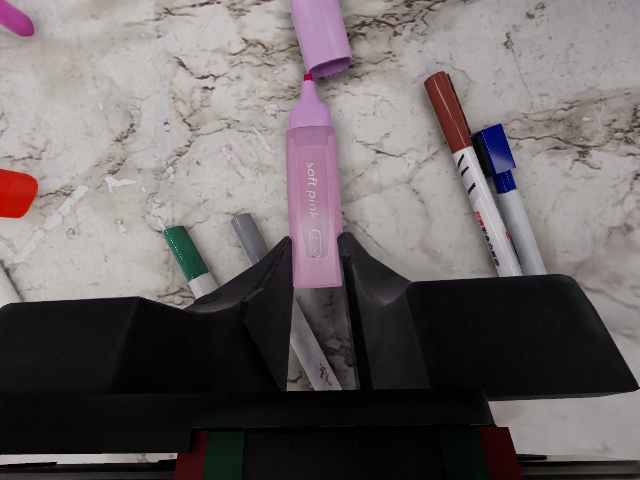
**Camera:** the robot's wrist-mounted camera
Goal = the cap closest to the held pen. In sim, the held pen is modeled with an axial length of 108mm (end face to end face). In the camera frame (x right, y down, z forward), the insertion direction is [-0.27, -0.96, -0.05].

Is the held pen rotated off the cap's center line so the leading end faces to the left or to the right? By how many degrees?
right, 11.1°
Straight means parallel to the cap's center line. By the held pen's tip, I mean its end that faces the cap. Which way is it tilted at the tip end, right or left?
right
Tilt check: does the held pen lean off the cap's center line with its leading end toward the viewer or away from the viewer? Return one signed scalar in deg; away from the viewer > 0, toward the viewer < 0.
9.3
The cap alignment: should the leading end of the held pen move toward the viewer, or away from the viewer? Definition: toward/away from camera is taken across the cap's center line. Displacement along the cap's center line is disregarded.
away
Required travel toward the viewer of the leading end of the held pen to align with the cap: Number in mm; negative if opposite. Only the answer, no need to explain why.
-3.3
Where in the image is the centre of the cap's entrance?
(330, 67)
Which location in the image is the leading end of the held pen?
(307, 73)
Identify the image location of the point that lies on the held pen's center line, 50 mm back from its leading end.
(312, 169)
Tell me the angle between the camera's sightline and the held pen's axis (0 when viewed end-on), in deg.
56.4°
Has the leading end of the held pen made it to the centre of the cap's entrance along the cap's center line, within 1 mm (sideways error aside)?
yes
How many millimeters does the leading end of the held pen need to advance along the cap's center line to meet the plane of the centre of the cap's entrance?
0.5 mm
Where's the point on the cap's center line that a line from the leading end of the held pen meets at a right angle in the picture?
(330, 68)
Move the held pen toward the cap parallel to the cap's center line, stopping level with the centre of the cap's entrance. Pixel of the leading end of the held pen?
(307, 72)
